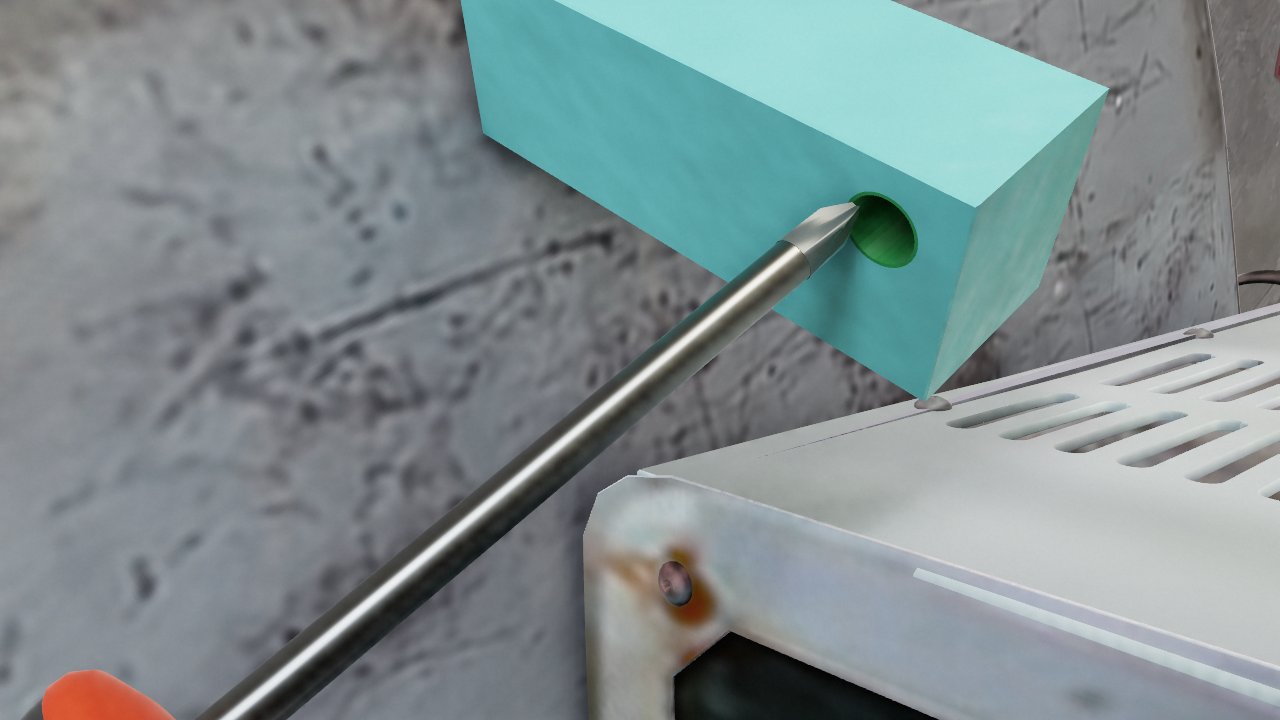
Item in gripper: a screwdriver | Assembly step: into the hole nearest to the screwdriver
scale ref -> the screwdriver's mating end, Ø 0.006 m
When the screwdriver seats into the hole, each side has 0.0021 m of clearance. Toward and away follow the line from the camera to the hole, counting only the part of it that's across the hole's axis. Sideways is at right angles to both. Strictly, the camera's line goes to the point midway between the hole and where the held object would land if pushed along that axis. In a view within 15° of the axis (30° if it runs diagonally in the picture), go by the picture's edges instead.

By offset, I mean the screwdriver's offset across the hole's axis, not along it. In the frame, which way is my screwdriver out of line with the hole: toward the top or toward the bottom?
top
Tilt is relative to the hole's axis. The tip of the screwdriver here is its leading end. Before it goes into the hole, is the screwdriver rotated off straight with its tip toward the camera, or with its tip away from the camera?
It's rotated with its tip toward the camera.
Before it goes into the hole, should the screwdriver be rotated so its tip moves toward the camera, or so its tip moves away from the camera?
It should be rotated so its tip moves away from the camera.
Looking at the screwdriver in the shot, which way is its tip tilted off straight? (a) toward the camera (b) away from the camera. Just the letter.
a
